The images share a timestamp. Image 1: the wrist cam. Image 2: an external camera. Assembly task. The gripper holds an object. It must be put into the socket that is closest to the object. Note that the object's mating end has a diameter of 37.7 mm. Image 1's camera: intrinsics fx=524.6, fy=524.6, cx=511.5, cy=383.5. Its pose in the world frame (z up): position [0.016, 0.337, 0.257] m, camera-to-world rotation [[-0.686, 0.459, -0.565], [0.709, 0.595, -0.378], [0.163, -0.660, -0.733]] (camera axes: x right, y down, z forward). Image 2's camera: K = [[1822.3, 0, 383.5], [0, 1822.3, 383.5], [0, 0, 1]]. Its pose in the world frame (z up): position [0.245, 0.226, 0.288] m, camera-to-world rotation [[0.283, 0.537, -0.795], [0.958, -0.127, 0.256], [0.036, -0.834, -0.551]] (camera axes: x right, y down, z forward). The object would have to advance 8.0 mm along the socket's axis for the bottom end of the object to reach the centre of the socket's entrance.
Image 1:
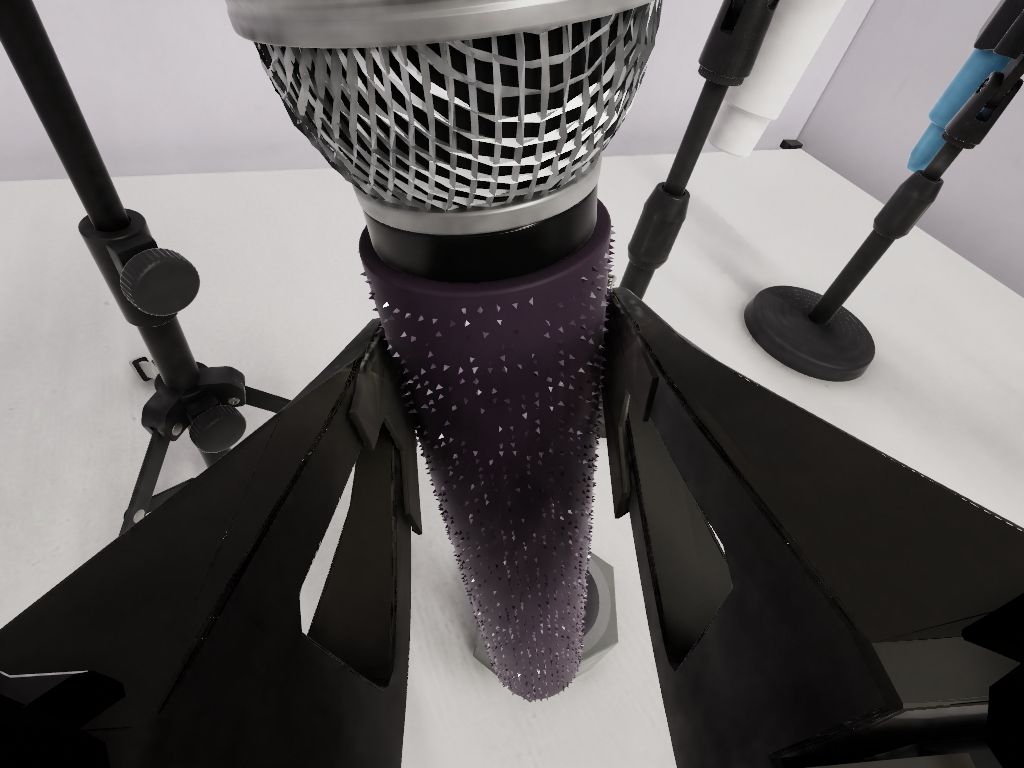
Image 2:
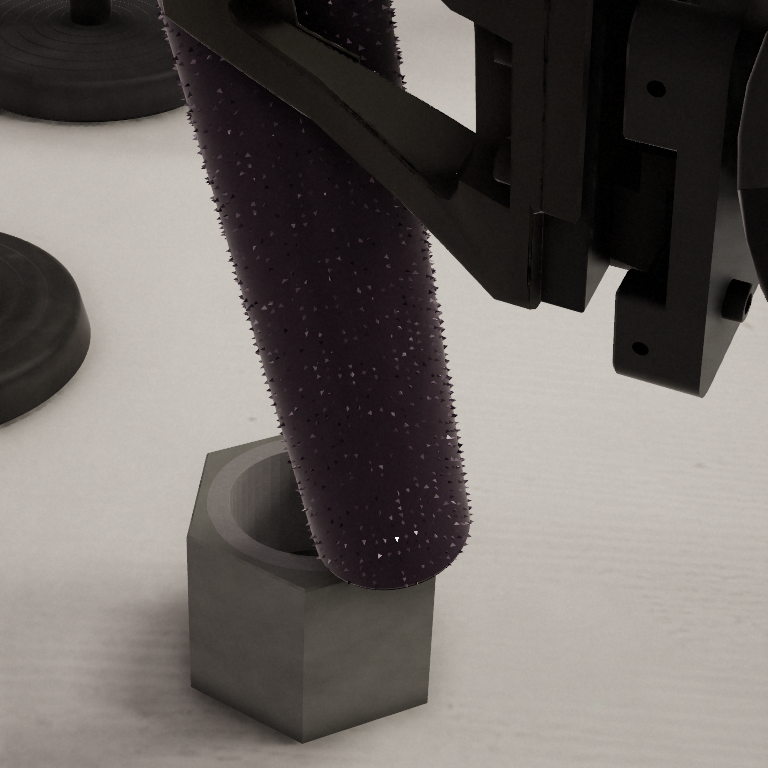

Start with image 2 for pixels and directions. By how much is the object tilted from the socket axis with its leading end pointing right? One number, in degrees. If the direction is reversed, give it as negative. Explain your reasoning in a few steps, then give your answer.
Leading end at (393, 532)
50 mm back along its center line: (356, 369)
If it were straight, that would be at (402, 342)
The difference has a component of 44.9 px left
At about 4.84 px/mm, that's 44.9 / 4.84 = 9.3 mm
Its top leans asin(9.3 / 50) = 11° that way, so its leading end points right
Answer: 11
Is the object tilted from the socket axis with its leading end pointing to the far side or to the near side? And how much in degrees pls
10° to the far side
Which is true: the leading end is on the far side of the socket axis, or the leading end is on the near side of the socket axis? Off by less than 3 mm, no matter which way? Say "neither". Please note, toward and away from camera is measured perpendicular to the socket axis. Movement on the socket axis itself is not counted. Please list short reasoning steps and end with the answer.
Image 2: leading end at (393, 532), socket at (318, 500)
Image 1: leading end at (535, 650), socket at (553, 594)
Let g be the gap along the axis, d the offset away from image 2's camera, and s the offset to the right in image 2
s ≈ 17.4 mm
In image 2 it looks -6.8 mm out along the axis: 0.8 g + 0.6 d - 0.02 s = -6.8
In image 1 it looks -21.4 mm out along the axis: 0.41 g + 0.81 d - 0.42 s = -21.4
Solving: g = 8.0 mm, d = -21.5 mm
Answer: near side
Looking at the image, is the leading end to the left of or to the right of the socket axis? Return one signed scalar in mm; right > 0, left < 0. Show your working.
Leading end at (393, 532), socket at (318, 500)
Gap along the axis ≈ 8.0 mm
Pushed straight in, it lands at (391, 560)
Its miss has a component of 75.6 px right
Scale that way ≈ 4.34 px/mm
Offset = 75.6 / 4.34 = 17.4 mm
Answer: 17.4
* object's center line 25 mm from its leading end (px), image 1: (532, 625)
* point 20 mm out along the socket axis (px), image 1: (564, 576)
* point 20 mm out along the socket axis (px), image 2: (319, 430)
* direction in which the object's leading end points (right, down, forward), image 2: [0.15, 0.72, 0.68]
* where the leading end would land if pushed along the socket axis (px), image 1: (531, 656)
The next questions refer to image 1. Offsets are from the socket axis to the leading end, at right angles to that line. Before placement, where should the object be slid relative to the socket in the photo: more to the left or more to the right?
It should be slid more to the right.
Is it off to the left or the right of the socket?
left
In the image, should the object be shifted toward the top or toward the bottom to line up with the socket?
Toward the top
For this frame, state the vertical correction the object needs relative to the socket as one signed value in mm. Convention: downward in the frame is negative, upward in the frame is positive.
+25.6 mm
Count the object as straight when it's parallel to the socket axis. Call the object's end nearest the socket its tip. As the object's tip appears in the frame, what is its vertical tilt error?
Tip tilted down
